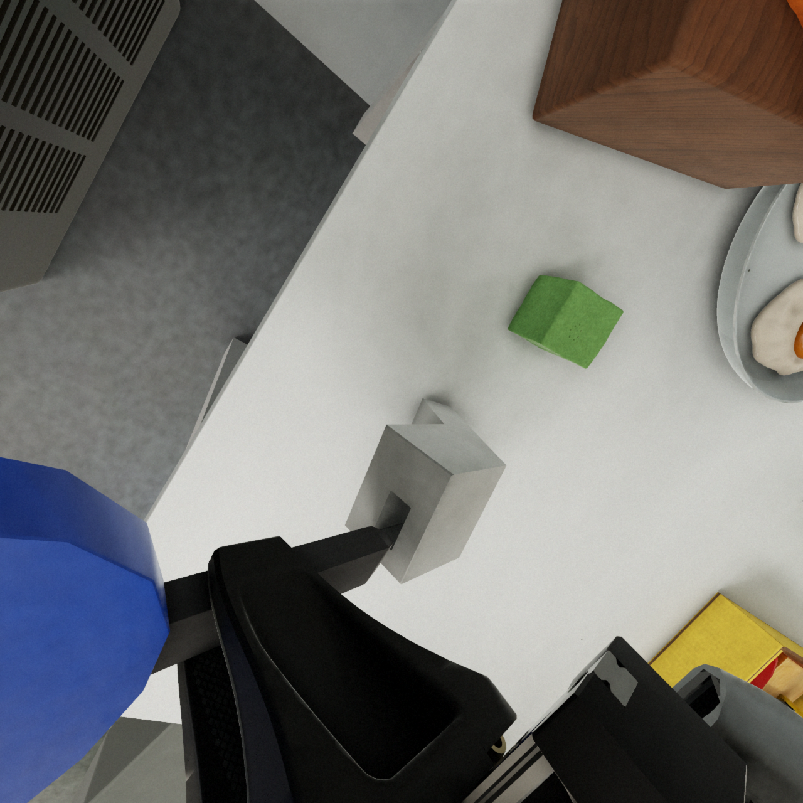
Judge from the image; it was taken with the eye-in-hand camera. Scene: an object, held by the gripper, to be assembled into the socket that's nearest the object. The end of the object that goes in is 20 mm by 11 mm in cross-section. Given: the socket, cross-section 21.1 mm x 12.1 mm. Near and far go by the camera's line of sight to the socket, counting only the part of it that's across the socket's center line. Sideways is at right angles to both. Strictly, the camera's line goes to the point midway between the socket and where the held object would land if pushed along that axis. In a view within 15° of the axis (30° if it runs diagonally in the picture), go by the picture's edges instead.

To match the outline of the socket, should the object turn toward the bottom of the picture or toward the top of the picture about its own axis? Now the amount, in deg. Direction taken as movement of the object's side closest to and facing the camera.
Up, 8°
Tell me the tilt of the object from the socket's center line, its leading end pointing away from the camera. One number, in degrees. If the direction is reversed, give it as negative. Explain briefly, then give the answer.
If it were straight, the object would be seen about 45° from end-on
It's seen about 44° from end-on
Its tail end leans 45 - 44 = 1° nearer to the camera, so its leading end points further from the camera
=> 1
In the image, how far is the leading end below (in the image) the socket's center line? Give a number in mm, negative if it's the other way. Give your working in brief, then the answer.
Leading end at x=382, y=549, socket at x=391, y=520
Gap along the axis ≈ 5.9 mm
Pushed straight in, it lands at x=391, y=546
Its miss has a component of 25.3 px toward the bottom of the picture
Scale that way ≈ 2.57 px/mm
Offset = 25.3 / 2.57 = 9.8 mm
=> 9.8
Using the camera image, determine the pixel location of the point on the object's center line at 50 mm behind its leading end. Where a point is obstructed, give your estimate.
x=272, y=588
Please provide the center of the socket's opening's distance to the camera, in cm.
17.8 cm
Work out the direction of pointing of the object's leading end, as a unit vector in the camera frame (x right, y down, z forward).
[0.63, 0.04, 0.78]
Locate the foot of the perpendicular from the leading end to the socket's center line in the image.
x=381, y=523
